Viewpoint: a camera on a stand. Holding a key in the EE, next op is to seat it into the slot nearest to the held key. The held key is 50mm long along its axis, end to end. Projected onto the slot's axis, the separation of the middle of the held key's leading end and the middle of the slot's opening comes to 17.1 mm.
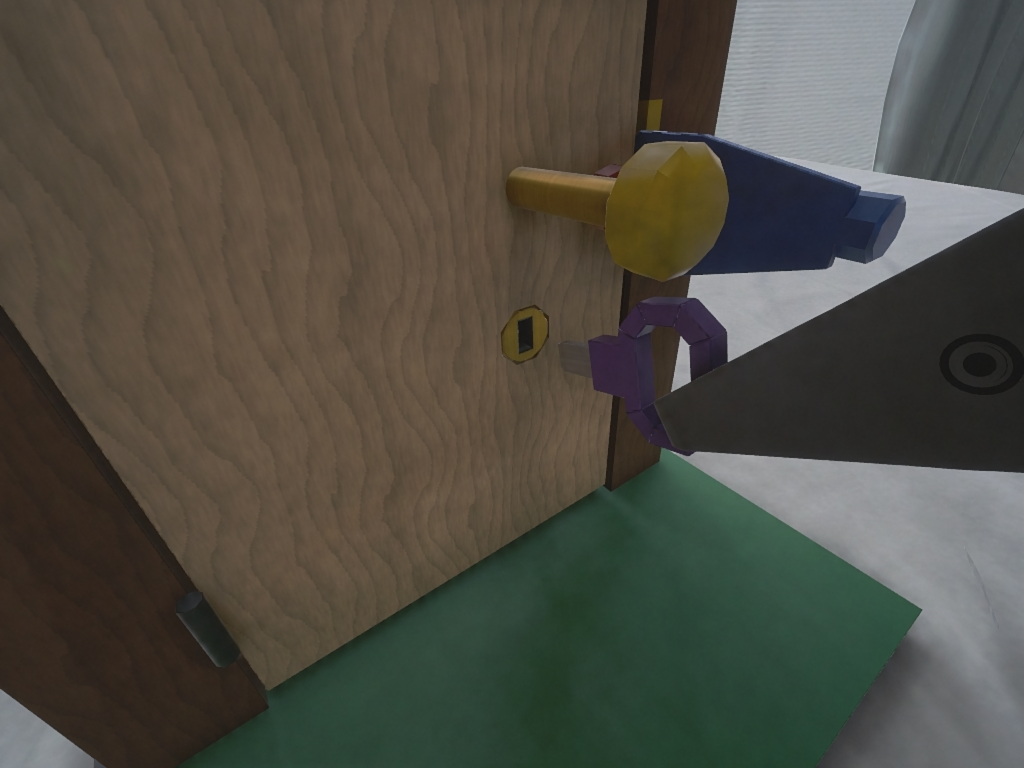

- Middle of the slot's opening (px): (525, 335)
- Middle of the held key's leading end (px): (560, 355)
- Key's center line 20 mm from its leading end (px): (611, 365)
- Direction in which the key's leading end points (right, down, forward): [-0.57, -0.18, 0.80]
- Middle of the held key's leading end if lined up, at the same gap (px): (560, 355)
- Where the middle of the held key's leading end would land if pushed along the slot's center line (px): (526, 334)
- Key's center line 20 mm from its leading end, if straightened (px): (610, 384)
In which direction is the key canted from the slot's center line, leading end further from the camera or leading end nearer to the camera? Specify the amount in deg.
9° further
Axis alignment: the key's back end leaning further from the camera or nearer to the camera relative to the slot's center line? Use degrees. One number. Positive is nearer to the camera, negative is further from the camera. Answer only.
9
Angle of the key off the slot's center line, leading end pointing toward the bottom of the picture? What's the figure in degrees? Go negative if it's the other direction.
13
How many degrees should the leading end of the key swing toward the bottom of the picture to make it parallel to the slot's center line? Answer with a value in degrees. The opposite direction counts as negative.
-13
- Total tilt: 15°
